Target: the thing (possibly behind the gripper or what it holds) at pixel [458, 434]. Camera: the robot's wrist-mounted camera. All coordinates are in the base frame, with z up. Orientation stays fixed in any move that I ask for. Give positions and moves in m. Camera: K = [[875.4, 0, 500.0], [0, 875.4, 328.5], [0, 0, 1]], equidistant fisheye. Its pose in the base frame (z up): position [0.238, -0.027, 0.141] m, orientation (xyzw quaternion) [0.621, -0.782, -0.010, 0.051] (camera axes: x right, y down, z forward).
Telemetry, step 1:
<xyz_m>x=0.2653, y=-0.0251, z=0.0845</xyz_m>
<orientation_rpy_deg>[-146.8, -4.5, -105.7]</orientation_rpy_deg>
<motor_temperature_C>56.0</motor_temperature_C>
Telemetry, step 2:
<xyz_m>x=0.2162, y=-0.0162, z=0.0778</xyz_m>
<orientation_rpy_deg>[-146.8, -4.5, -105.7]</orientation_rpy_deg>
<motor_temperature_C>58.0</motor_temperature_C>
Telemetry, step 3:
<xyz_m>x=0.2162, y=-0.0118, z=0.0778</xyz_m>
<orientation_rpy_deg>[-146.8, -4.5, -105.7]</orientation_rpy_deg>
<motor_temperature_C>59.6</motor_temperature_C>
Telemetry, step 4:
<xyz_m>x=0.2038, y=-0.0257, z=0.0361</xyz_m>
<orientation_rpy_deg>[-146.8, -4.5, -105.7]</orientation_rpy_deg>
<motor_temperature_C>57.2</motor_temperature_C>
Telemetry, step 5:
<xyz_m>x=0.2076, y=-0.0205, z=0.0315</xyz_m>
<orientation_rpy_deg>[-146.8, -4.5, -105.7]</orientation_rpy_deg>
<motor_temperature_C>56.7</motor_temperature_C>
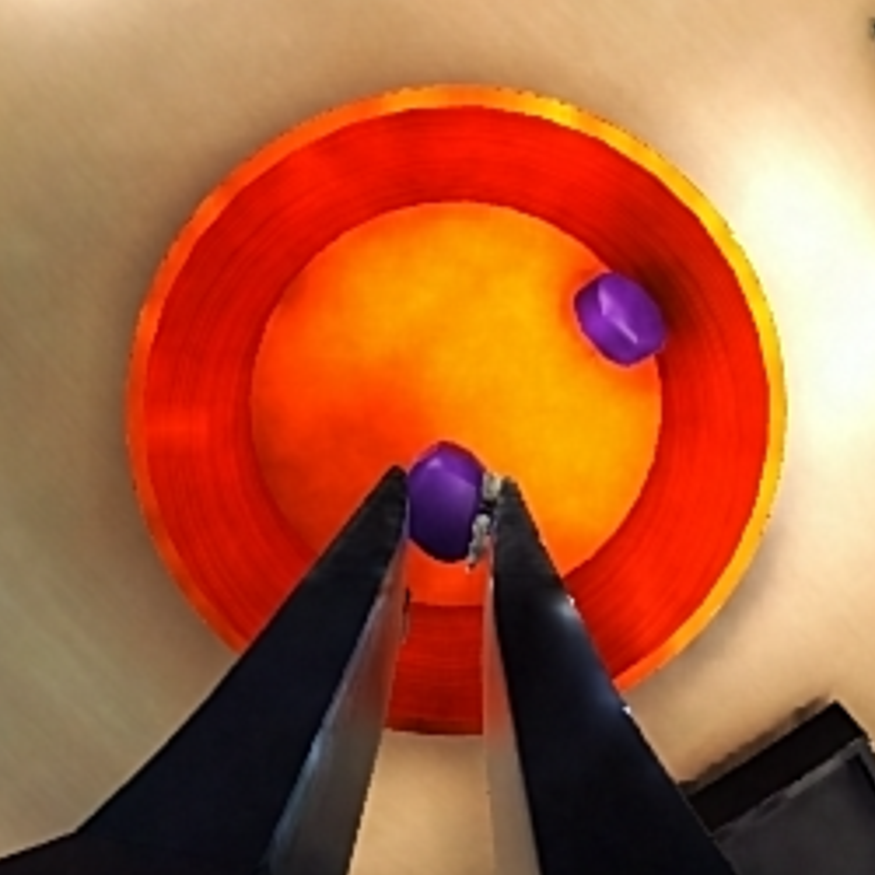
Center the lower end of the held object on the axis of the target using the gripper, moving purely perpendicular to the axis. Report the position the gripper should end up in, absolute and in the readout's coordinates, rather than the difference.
x=0.2137, y=-0.0233, z=0.0315
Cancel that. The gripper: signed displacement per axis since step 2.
x=-0.0086, y=-0.0043, z=-0.0463
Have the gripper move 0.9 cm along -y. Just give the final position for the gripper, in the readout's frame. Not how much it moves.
x=0.2076, y=-0.0295, z=0.0315
